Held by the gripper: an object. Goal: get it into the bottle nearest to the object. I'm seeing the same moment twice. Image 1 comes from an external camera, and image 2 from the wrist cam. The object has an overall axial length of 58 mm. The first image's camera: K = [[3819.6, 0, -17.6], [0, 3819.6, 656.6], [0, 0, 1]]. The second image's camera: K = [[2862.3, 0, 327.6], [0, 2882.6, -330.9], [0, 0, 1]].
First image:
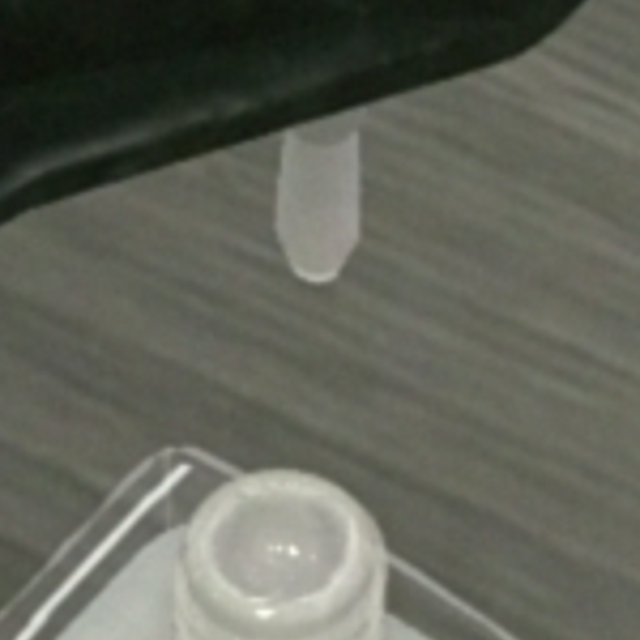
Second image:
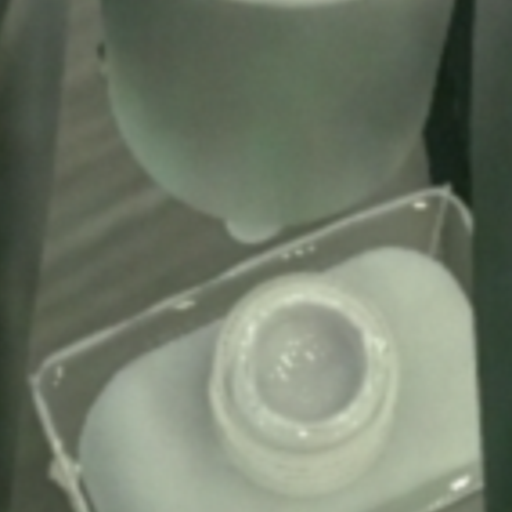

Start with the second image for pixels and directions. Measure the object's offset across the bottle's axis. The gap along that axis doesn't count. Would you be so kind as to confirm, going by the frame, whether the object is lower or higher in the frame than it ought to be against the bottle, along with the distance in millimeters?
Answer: Higher, 3 mm
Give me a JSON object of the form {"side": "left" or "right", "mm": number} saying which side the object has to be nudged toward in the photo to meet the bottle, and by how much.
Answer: {"side": "right", "mm": 3}
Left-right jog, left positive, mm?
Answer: -3 mm
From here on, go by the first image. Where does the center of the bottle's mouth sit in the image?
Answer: (279, 541)
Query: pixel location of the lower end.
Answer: (315, 266)
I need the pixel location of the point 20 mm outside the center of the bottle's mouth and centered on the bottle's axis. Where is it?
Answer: (284, 312)
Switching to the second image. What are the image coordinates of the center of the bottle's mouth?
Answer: (307, 360)
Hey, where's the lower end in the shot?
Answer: (259, 223)
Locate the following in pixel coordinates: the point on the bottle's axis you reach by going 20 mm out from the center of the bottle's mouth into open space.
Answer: (314, 276)
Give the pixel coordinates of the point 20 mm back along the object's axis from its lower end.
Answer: (267, 112)
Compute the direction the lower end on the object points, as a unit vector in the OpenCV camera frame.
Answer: [-0.04, 0.45, 0.89]
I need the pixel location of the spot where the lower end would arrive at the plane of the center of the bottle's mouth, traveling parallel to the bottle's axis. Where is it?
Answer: (256, 303)
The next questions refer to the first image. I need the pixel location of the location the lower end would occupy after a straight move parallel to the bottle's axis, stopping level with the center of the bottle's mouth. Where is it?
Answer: (309, 477)
